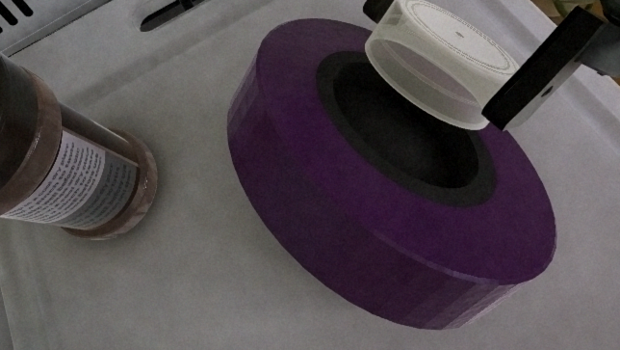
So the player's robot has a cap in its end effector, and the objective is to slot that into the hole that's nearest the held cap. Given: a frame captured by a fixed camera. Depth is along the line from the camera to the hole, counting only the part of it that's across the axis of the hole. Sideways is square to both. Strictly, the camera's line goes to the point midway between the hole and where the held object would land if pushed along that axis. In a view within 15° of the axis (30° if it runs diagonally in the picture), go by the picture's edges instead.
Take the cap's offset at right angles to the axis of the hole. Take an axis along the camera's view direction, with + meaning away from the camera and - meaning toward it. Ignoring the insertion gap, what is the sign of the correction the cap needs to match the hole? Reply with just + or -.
-

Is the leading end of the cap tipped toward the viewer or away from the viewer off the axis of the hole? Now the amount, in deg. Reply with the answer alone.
Toward, 4 degrees

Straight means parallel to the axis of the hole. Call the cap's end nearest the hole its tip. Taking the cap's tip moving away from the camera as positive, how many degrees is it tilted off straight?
-4°
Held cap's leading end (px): (424, 79)
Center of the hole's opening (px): (405, 117)
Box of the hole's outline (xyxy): [333, 62, 478, 188]
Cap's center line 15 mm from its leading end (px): (453, 42)
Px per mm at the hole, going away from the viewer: 1.6
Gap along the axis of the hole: 6 mm
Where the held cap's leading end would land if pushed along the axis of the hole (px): (415, 91)
